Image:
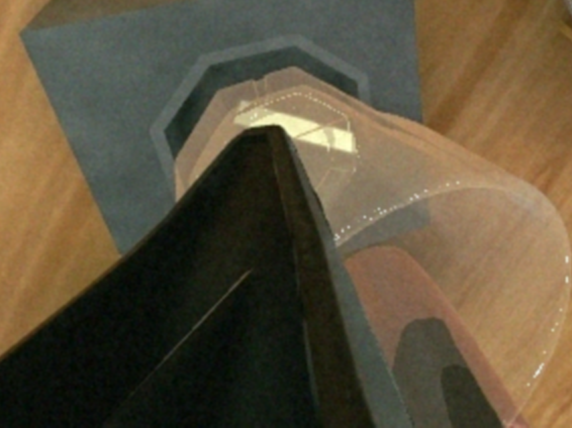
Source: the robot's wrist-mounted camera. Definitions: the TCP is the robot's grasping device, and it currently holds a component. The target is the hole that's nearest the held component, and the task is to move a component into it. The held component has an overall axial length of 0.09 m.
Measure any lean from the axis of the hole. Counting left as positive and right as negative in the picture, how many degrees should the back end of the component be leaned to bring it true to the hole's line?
11°

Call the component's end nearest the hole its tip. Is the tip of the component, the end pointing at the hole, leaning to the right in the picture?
No
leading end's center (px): [275, 156]
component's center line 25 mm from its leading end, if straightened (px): [286, 204]
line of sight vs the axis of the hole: 34°

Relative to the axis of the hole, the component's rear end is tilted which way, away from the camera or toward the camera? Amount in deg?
toward, 4°
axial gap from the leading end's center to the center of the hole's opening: 10.8 mm
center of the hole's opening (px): [272, 138]
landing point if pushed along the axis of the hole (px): [271, 139]
